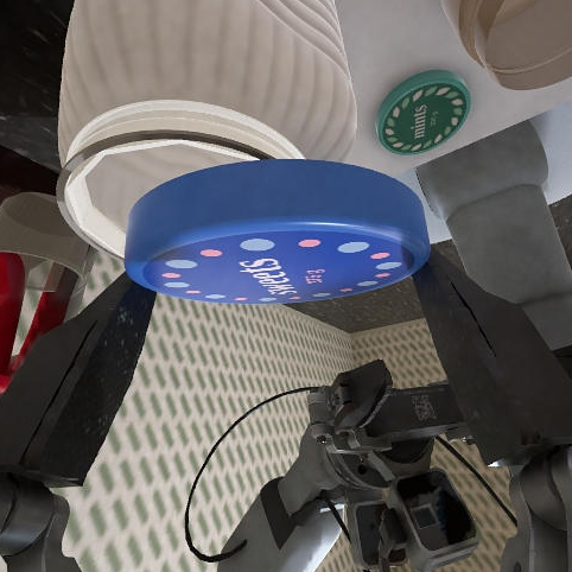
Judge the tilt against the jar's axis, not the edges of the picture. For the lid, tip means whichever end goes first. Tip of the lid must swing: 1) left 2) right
2

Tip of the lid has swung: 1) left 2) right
1

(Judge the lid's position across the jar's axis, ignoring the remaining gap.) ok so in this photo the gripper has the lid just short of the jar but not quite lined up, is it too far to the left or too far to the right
too far to the right

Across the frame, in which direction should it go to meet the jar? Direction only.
left

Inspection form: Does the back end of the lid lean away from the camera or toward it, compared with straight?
The back end leans 10° away from the camera.

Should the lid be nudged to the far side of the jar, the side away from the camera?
Yes
